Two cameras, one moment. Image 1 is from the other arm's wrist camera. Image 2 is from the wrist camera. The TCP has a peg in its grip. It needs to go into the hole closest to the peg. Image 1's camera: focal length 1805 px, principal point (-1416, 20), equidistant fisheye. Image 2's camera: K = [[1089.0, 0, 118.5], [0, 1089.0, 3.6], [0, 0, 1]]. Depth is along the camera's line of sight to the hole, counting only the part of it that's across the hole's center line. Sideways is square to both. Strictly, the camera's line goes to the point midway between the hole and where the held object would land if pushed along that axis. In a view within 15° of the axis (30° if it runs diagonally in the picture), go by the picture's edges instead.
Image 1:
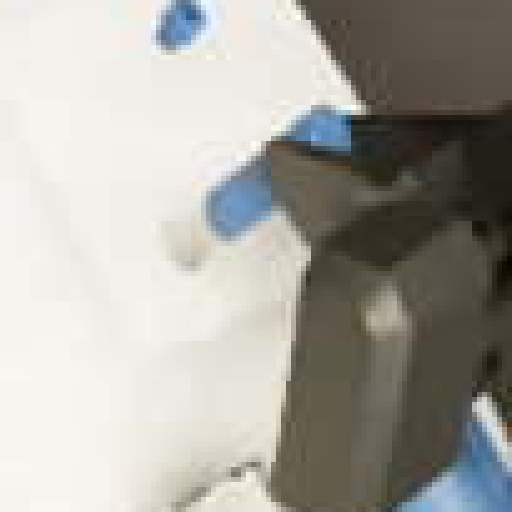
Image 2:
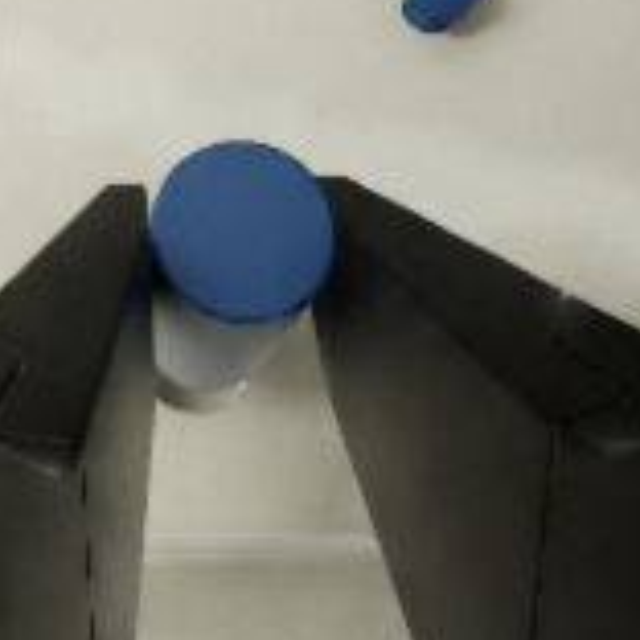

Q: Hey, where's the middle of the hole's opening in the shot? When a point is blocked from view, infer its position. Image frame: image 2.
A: (193, 350)

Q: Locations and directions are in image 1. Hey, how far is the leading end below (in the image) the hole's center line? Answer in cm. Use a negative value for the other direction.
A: 0.2

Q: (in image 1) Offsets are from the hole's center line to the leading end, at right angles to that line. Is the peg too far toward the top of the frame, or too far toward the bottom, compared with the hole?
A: Too far toward the bottom

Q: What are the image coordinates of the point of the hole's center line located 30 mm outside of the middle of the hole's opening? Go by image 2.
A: (221, 278)

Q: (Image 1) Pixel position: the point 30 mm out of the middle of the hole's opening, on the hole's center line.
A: (241, 184)

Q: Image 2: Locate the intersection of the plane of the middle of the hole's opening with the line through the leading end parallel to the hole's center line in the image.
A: (190, 367)

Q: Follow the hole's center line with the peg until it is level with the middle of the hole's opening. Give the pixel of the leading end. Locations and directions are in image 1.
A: (184, 252)

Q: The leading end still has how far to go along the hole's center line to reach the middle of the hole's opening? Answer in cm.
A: 2.0 cm

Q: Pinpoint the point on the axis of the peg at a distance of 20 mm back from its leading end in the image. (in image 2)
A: (219, 294)

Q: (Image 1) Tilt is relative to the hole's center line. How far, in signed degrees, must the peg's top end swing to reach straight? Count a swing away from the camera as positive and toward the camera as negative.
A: +5°

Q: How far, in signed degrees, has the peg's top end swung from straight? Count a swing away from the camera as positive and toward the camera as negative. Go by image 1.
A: -5°

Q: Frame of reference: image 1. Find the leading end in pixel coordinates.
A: (223, 214)

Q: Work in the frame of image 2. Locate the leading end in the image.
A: (207, 325)

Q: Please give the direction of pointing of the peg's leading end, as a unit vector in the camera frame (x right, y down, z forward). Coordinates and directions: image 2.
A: [0.01, 0.44, 0.90]

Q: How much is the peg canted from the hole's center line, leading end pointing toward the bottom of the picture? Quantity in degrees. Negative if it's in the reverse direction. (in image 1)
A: -7

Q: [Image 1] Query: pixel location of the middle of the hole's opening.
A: (181, 244)
